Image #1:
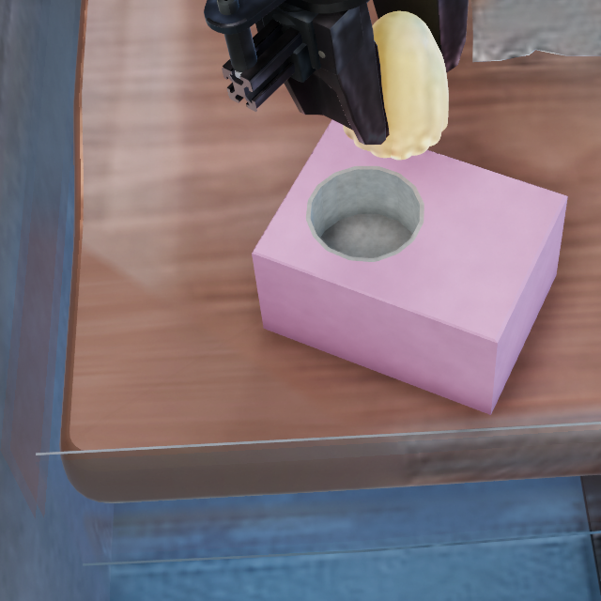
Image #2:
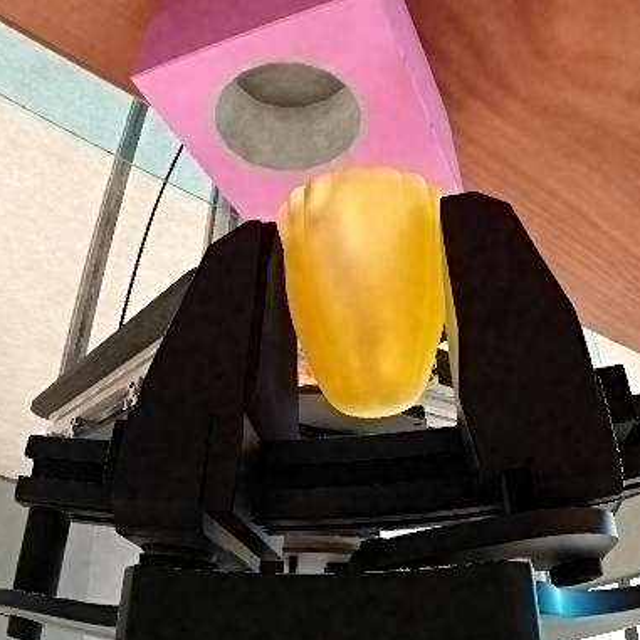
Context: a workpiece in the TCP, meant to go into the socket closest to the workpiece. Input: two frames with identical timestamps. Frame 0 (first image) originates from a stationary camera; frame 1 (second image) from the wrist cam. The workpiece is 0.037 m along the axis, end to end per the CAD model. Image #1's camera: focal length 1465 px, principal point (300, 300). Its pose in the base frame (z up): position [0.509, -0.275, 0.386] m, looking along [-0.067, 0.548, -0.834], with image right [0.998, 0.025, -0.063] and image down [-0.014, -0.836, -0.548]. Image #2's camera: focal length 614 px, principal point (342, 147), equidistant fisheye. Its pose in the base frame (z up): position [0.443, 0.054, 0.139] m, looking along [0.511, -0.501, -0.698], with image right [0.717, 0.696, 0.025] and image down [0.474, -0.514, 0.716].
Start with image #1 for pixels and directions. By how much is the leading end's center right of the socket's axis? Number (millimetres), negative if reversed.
9
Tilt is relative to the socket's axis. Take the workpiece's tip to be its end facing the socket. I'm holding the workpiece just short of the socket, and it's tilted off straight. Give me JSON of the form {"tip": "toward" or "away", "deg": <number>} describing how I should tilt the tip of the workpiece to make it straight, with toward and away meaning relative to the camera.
{"tip": "toward", "deg": 3}
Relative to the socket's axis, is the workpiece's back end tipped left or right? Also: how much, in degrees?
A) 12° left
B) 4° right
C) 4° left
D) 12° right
B
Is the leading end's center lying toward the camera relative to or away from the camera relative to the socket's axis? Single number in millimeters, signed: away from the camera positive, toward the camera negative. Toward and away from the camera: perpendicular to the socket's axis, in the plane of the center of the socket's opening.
12
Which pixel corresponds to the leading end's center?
(392, 115)
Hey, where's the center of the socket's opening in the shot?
(365, 212)
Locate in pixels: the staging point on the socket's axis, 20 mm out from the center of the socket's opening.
(363, 170)
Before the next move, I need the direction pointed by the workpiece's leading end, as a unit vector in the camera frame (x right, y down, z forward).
[-0.01, 0.50, 0.86]
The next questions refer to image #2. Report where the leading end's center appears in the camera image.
(361, 214)
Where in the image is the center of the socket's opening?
(286, 121)
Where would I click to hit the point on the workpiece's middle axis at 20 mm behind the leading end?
(368, 315)
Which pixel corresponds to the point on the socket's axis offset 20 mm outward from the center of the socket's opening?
(283, 191)
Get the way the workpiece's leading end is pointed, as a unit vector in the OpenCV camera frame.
[-0.04, -0.77, 0.63]
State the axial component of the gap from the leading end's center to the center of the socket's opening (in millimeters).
29 mm
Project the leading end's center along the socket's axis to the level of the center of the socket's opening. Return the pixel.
(354, 109)
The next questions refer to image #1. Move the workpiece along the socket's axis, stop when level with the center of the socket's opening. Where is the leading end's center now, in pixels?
(393, 178)
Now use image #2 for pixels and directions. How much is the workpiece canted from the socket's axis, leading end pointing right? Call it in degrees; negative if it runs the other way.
-1
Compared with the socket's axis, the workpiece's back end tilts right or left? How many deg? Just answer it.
Right, 1°
